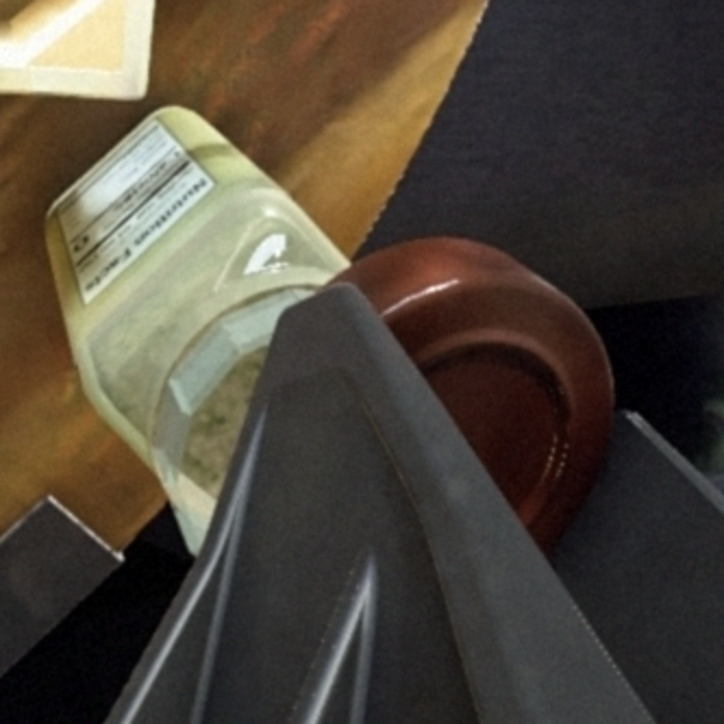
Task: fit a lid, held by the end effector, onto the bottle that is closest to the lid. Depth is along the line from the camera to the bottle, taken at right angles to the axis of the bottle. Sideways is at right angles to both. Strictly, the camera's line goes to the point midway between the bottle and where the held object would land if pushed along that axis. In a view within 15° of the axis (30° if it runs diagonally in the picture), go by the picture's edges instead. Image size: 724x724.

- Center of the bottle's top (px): [314, 454]
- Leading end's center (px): [412, 405]
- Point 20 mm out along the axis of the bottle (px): [373, 547]
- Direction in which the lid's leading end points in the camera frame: [-0.39, -0.24, 0.89]
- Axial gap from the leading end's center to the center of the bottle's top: 6.6 mm
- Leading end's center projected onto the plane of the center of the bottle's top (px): [391, 381]
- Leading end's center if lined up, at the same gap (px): [332, 482]
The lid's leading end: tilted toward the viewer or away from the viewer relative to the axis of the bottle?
Toward
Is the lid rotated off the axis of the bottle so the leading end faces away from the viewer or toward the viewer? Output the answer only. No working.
Toward
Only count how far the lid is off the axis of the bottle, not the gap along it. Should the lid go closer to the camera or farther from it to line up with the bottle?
Farther
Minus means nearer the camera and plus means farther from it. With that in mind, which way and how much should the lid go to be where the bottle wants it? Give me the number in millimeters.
+1.2 mm
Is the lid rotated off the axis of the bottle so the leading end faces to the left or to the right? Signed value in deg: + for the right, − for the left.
0
